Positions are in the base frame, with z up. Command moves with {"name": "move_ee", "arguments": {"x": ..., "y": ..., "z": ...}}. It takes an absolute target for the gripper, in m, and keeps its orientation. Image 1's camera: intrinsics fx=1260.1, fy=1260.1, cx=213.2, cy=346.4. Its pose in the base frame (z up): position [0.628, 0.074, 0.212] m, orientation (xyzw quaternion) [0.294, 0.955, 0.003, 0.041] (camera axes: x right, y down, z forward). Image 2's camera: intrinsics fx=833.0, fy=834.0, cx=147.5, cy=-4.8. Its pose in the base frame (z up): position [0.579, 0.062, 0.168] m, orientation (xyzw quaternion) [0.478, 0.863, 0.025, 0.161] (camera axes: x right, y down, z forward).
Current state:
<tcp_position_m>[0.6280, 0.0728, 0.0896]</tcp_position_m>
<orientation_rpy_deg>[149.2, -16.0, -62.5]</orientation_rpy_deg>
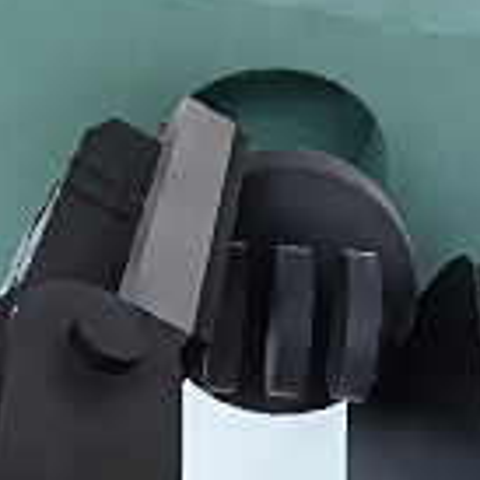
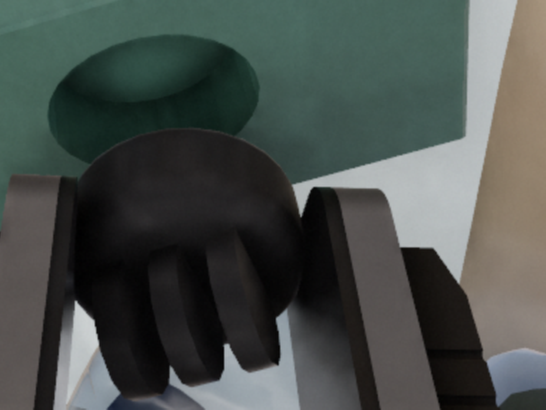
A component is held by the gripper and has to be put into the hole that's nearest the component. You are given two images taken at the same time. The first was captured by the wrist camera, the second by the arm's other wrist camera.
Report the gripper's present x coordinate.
0.6280

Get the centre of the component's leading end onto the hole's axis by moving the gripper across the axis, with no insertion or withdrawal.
{"name": "move_ee", "arguments": {"x": 0.6275, "y": 0.0716, "z": 0.0907}}
